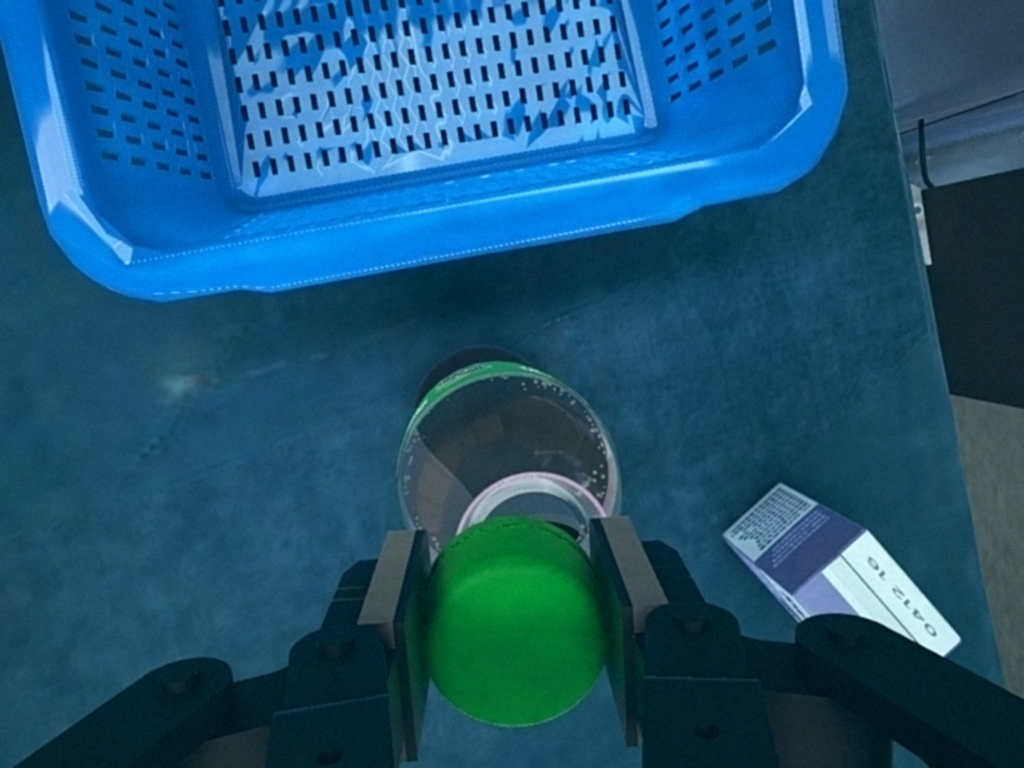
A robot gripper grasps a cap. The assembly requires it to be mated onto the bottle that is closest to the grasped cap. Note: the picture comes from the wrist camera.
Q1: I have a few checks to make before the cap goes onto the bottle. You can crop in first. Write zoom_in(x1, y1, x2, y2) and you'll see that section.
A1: zoom_in(350, 418, 700, 768)
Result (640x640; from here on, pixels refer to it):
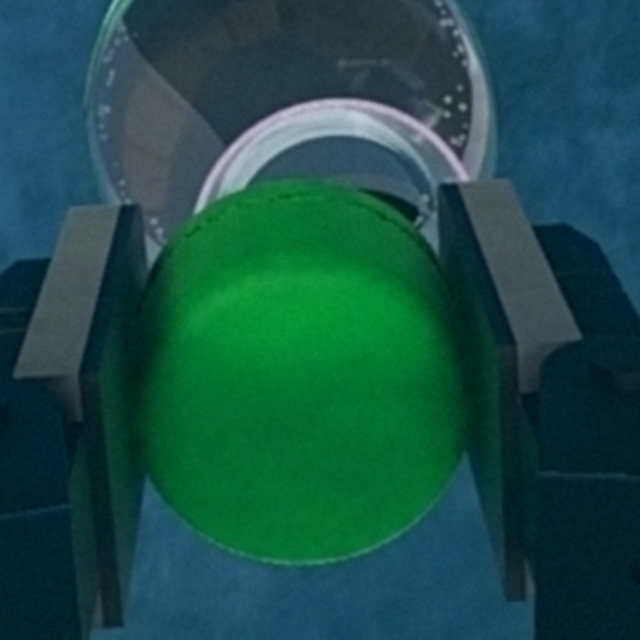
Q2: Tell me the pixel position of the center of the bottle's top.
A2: (355, 292)
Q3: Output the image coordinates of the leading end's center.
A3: (296, 328)
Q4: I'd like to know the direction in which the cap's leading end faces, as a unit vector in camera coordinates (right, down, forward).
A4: [-0.03, -0.22, 0.97]
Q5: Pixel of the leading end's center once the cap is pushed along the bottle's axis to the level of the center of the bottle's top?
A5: (289, 297)
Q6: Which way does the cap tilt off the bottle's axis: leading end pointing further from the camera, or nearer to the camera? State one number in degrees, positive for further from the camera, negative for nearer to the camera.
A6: -5.7
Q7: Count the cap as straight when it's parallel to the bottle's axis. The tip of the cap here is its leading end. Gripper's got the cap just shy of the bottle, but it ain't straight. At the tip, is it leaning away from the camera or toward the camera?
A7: Toward
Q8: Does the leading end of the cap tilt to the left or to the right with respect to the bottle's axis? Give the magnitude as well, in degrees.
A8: 4.8 degrees right
